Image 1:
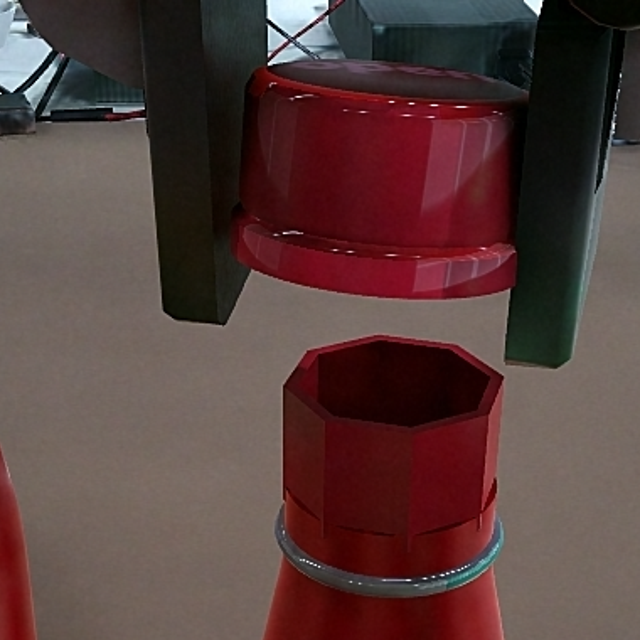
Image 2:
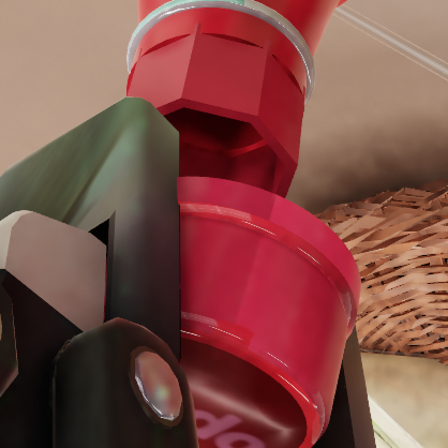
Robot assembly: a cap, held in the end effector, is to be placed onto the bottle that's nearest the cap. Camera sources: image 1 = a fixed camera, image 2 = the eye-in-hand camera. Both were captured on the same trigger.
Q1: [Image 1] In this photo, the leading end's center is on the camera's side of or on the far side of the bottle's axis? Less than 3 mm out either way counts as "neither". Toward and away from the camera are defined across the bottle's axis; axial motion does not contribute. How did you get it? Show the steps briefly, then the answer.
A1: Image 1: leading end at (376, 258), bottle at (394, 380)
Image 2: leading end at (232, 264), bottle at (201, 169)
Let g be the gap along the axis, d the offset away from image 1's camera, and s the offset to the right in image 1
s ≈ -2.4 mm
In image 1 it looks 12.1 mm out along the axis: 0.9 g + 0.44 d = 12.1
In image 2 it looks 5.3 mm across the axis (right is positive): -0.58 d - 0.82 s = 5.3
Solving: g = 16.3 mm, d = -5.7 mm
Answer: camera's side
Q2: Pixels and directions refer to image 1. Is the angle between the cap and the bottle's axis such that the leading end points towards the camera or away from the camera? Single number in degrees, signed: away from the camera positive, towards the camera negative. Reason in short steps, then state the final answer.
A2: If it were straight, the cap would be seen about 68° from end-on
It's seen about 76° from end-on
Its tail end leans 76 - 68 = 8° away from the camera, so its leading end points towards the camera
Answer: -8
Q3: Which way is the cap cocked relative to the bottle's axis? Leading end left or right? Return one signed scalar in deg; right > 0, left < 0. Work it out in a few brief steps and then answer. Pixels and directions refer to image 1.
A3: Leading end at (376, 258)
10 mm back along its center line: (386, 156)
If it were straight, that would be at (379, 159)
The difference has a component of 7.0 px right
At about 10.43 px/mm, that's 7.0 / 10.43 = 0.7 mm
Its tail end leans asin(0.7 / 10) = 4° that way, so its leading end points left
Answer: -4
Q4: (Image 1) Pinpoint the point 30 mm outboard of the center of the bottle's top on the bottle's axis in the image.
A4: (406, 105)
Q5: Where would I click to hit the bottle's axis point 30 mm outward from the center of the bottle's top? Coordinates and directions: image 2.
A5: (161, 378)
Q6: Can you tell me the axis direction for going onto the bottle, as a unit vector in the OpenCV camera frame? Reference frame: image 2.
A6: [0.10, -0.68, 0.73]
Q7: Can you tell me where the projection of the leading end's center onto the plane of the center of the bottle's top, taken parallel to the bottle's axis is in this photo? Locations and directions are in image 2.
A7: (248, 159)
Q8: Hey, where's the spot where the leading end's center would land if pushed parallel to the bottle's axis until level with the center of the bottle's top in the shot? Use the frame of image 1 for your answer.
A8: (371, 404)
